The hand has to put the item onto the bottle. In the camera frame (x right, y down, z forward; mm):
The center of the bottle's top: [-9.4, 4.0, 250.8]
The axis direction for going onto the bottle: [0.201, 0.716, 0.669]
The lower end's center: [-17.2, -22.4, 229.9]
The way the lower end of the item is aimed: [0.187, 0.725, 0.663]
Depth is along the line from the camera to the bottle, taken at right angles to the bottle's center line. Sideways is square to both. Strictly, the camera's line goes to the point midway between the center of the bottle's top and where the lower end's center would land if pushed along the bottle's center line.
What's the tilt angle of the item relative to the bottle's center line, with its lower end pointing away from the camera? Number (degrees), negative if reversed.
0
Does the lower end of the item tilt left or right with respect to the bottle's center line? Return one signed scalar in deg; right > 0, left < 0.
-1
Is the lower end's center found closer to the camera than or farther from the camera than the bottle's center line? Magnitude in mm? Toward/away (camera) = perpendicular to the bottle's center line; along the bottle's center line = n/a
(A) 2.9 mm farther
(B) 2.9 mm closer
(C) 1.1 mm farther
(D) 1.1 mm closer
A
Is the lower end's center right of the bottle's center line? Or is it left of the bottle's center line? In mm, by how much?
left, 0.2 mm
